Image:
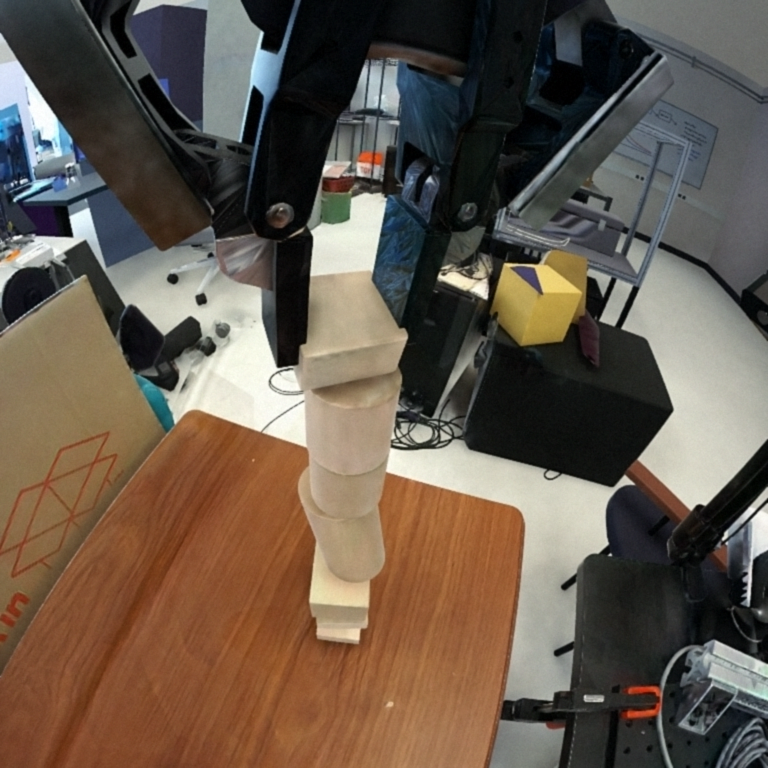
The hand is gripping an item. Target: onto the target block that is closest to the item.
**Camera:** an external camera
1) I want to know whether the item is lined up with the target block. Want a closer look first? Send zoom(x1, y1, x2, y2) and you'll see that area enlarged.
zoom(250, 260, 450, 460)
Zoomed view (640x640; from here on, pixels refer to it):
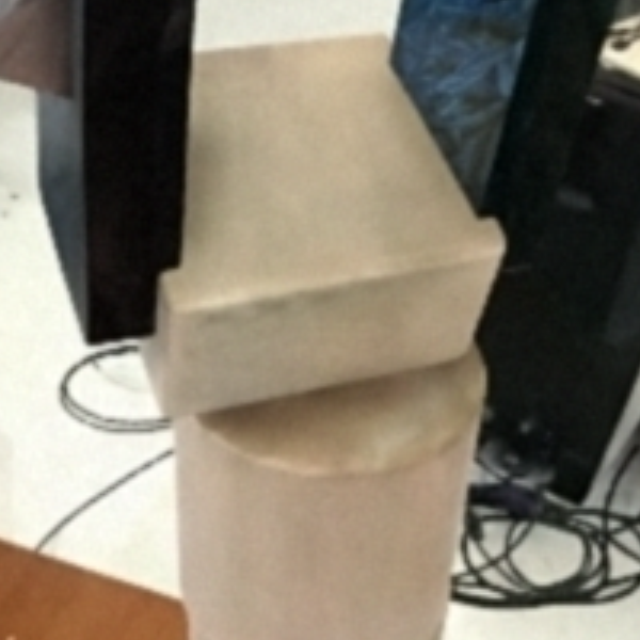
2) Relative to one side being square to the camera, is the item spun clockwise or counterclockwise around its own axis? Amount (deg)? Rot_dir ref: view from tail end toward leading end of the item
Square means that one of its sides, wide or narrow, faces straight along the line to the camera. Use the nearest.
Counterclockwise, 25 deg
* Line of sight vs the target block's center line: 51 deg
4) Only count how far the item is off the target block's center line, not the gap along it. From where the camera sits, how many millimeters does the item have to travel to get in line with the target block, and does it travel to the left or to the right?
5.9 mm, to the right
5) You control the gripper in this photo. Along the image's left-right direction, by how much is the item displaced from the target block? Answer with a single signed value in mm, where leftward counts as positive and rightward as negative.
+5.9 mm
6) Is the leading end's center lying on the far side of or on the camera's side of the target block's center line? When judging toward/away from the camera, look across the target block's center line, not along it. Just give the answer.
Far side
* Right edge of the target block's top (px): (488, 369)
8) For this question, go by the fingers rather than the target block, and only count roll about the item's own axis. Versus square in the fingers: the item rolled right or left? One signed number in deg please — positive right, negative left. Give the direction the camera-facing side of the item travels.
1
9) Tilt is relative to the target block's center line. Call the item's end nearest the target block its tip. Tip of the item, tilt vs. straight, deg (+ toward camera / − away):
-11°
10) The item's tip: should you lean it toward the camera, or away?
toward
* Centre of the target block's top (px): (330, 359)
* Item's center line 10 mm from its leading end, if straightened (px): (276, 174)
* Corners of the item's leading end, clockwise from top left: (82, 181), (360, 141), (476, 360), (161, 426)
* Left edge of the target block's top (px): (171, 350)
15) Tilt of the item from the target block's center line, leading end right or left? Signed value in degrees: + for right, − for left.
-5
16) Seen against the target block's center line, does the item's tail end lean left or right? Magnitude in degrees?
Right, 5 deg
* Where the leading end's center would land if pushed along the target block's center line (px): (269, 306)
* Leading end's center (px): (271, 267)
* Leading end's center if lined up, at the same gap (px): (333, 319)
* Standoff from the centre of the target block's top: 4.6 mm
